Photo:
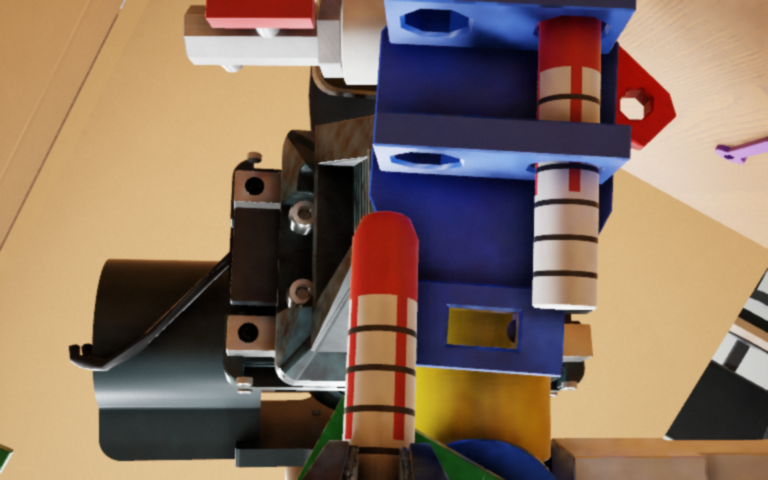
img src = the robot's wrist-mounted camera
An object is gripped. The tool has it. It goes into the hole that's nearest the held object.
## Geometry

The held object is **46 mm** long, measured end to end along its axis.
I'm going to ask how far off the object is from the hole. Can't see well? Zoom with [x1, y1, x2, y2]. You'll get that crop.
[150, 10, 610, 470]
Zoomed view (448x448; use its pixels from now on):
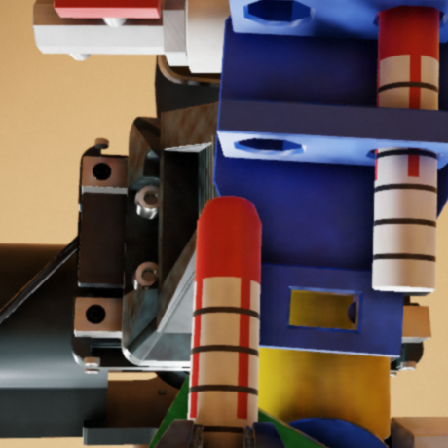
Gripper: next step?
Tilt the object's back end 13 degrees to the far side, pivoting on its leading end. Move the object 5 mm right and 6 mm to the far side. Then push it straight in.
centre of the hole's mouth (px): [269, 146]
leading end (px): [230, 203]
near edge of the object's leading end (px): [229, 193]
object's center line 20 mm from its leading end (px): [225, 343]
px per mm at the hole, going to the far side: 1.4
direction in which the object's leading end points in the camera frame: [0.03, -0.94, 0.34]
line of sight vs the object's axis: 69 degrees
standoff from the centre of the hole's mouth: 10 mm
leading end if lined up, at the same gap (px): [266, 211]
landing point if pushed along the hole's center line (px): [234, 135]
